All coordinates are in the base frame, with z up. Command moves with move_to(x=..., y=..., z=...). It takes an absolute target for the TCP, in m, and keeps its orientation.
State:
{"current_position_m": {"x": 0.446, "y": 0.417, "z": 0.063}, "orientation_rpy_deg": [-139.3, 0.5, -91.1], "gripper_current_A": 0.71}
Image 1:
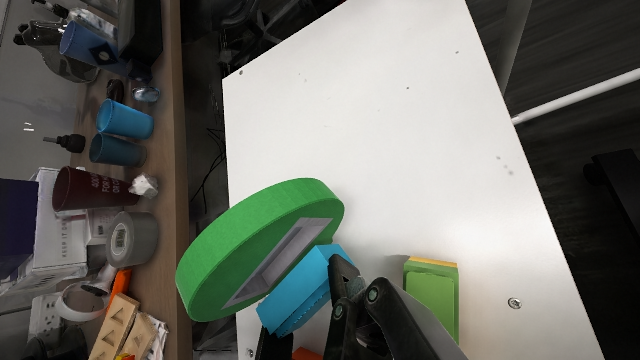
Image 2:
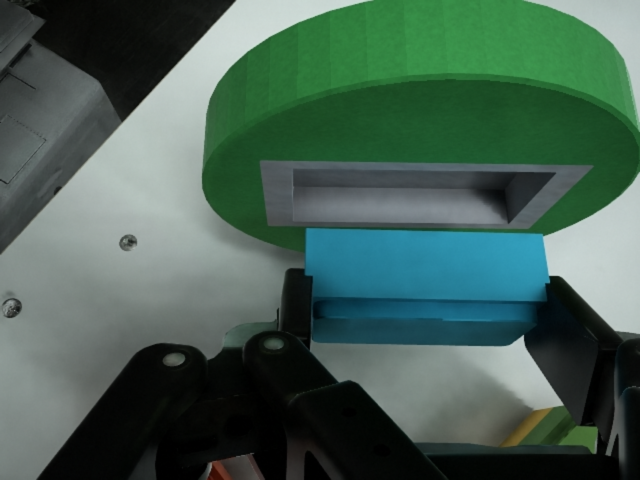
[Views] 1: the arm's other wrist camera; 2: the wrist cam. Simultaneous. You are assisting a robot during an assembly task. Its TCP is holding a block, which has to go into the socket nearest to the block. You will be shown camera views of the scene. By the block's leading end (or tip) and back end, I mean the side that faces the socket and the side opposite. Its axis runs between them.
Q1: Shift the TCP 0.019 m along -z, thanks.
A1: move_to(x=0.446, y=0.417, z=0.044)
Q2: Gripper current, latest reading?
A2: 0.71 A
